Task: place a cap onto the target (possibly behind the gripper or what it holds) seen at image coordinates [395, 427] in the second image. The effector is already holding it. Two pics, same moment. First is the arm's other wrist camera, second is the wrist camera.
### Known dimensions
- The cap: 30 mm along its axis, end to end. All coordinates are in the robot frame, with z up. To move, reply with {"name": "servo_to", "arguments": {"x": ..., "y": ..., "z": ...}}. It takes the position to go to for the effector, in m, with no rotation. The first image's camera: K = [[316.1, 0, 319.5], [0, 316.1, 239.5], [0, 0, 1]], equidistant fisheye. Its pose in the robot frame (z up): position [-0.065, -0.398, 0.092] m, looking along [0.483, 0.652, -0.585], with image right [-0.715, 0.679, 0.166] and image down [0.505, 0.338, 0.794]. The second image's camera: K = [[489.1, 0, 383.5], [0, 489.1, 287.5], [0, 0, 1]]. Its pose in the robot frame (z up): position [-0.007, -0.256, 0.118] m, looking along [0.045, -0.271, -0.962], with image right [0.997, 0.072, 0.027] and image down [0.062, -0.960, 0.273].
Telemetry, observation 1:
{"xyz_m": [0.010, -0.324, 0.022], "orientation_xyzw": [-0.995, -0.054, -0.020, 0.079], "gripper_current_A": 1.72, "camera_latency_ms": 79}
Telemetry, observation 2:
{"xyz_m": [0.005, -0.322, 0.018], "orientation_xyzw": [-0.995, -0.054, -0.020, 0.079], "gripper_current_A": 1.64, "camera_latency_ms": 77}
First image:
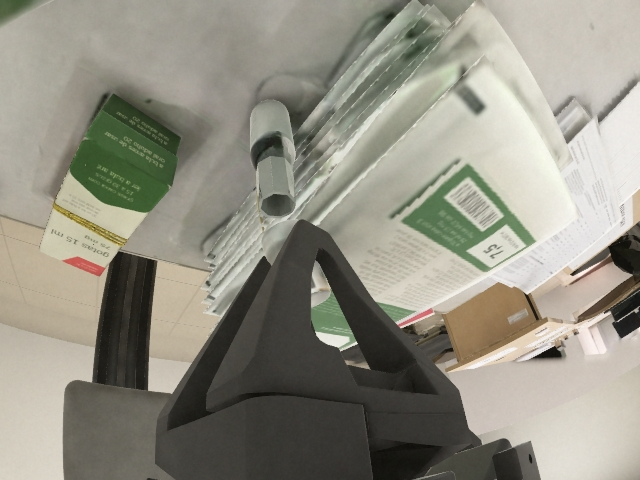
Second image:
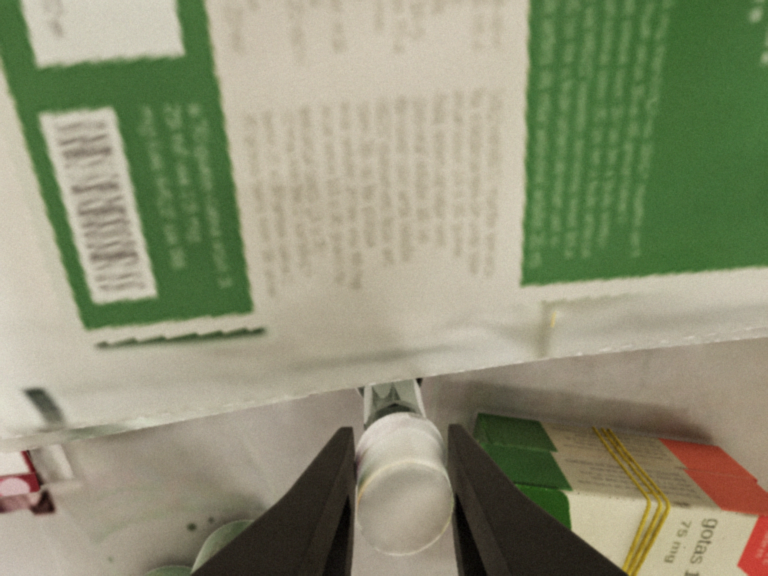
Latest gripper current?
1.64 A

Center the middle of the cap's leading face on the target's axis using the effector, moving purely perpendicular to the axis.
{"name": "servo_to", "arguments": {"x": 0.005, "y": -0.324, "z": 0.018}}

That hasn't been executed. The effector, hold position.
{"name": "servo_to", "arguments": {"x": 0.005, "y": -0.322, "z": 0.018}}
